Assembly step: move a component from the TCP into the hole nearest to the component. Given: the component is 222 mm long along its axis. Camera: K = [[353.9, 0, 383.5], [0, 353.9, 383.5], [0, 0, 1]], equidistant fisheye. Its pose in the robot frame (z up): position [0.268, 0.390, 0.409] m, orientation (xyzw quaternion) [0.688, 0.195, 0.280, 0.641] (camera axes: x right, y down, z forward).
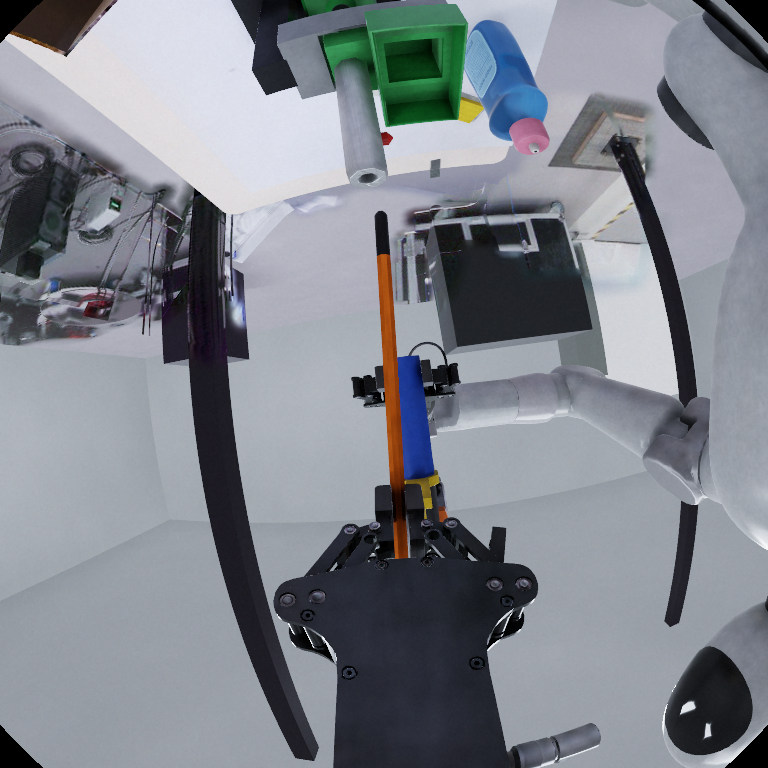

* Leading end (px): [380, 212]
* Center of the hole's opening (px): [368, 179]
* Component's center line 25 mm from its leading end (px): [383, 252]
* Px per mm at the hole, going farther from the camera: 0.9
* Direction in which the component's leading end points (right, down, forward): [-0.06, -1.00, 0.07]
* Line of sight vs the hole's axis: 55.6°
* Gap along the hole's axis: 27.6 mm
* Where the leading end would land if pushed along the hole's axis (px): [374, 172]

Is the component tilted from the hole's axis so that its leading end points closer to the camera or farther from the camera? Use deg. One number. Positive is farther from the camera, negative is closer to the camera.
2.9

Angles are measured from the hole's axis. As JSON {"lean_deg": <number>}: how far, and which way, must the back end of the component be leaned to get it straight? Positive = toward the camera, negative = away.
{"lean_deg": -2.9}

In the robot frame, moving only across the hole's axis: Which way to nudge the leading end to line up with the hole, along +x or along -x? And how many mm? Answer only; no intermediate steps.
1.1 mm +x

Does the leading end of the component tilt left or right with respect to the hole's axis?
Right

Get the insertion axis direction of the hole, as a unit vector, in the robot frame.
[0.00, 0.00, -1.00]

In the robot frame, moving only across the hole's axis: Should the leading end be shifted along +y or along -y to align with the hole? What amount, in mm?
6.9 mm -y

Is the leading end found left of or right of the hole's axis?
Right

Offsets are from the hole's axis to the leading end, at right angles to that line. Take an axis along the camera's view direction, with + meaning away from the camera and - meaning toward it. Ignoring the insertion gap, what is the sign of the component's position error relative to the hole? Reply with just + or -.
-

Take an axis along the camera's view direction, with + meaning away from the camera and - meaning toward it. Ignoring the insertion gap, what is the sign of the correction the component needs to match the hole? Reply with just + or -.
+

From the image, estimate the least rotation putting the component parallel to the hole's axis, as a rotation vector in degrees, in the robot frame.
[-1, 5, 0]
